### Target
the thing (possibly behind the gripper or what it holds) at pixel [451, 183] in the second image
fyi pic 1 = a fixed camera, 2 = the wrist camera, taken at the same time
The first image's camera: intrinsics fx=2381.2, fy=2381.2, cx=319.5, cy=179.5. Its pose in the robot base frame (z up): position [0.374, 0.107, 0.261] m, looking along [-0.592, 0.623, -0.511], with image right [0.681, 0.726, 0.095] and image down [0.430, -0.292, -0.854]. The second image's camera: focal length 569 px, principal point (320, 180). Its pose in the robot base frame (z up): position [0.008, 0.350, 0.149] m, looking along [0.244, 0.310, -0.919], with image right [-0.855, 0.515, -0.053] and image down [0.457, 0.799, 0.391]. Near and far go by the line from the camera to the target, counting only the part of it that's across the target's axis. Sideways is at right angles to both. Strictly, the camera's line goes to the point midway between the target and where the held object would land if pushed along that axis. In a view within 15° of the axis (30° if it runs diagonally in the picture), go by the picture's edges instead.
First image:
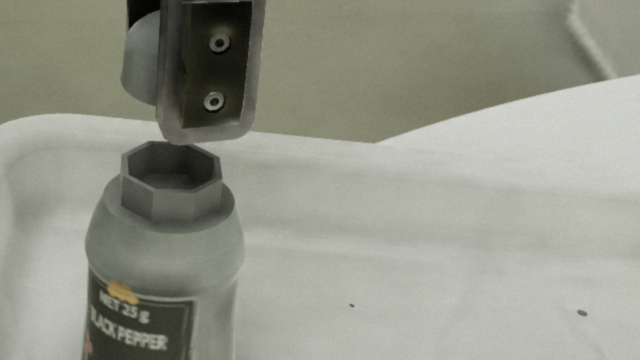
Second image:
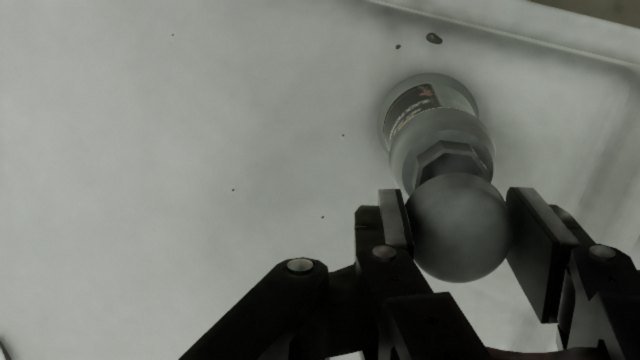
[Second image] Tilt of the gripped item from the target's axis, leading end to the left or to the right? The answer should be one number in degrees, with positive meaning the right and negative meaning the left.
-3
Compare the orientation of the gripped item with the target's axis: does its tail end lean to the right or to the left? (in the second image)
Right
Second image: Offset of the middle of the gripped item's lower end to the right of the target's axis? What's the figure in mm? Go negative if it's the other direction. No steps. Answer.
-4
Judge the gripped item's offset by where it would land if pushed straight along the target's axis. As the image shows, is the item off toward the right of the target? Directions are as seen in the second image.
No
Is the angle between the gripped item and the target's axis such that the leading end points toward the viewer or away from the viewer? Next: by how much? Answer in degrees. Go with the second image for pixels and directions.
4 degrees away
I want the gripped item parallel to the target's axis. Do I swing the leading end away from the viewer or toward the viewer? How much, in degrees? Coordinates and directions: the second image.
4 degrees toward
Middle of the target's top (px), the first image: (171, 166)
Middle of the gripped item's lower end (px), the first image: (188, 76)
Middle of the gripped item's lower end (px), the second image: (454, 223)
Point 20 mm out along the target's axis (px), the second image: (462, 209)
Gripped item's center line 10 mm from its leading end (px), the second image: (460, 237)
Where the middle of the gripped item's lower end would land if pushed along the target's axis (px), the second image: (441, 187)
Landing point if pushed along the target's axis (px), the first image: (181, 173)
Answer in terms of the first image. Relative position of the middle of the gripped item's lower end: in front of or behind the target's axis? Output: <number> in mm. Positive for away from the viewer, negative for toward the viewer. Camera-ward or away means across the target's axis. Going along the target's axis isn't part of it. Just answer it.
-3
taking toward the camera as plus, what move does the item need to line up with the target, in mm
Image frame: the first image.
-3 mm
